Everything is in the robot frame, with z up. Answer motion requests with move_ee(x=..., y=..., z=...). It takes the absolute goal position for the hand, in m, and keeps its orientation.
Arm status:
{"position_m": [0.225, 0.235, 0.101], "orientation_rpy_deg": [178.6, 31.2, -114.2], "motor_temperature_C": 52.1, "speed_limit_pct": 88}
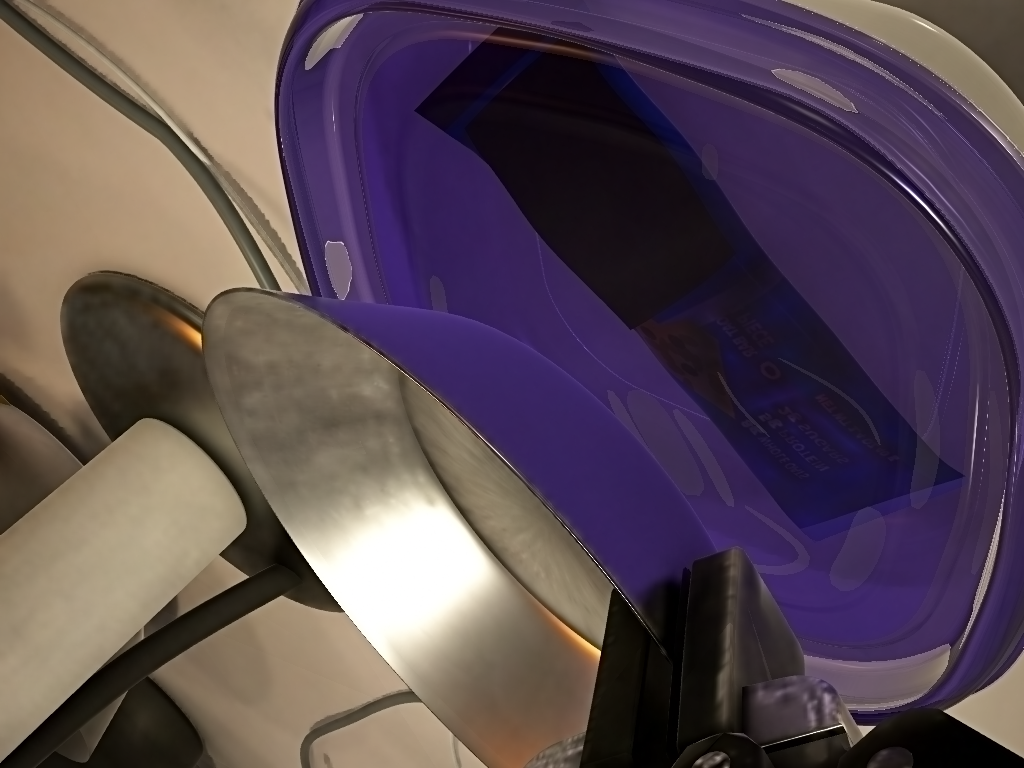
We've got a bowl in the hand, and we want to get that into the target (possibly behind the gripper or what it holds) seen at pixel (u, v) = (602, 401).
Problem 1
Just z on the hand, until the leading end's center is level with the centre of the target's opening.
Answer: move_ee(x=0.225, y=0.235, z=0.075)
